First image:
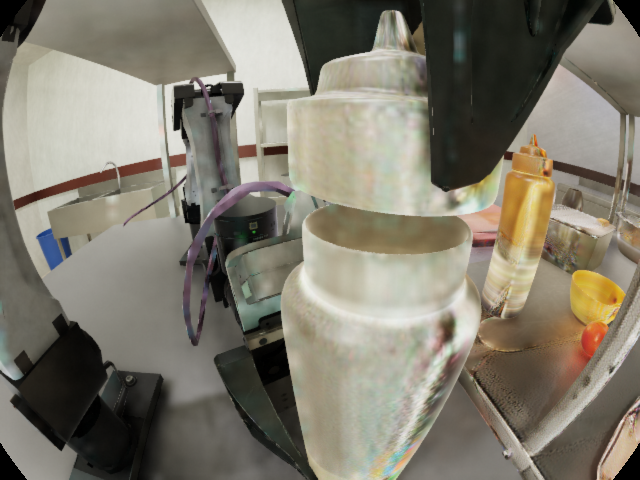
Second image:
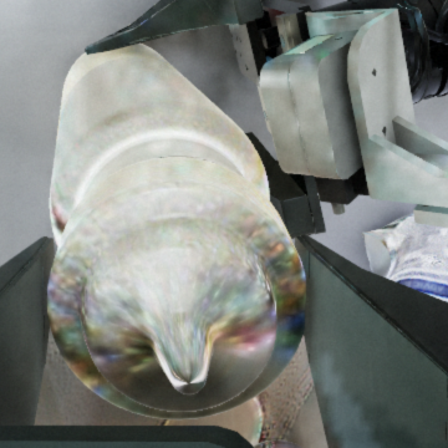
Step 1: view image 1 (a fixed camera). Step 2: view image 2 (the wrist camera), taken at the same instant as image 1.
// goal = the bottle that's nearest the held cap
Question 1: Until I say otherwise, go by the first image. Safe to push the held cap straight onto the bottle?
Not yet. Tilt the held cap's rear end 3° left and 7° away from the camera, pivoting on its leading end. Shift the held cap 1.2 mm left and 2.0 mm away from the camera. Then slide it straight on.
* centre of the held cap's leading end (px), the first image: (393, 174)
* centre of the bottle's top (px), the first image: (388, 219)
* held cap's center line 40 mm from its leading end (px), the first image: (397, 34)
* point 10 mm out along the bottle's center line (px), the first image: (389, 187)
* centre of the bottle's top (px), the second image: (174, 243)
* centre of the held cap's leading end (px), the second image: (174, 267)
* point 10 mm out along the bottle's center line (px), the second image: (180, 260)
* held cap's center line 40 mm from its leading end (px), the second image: (179, 362)
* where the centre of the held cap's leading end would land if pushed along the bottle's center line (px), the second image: (166, 243)
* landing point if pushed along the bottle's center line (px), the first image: (391, 221)
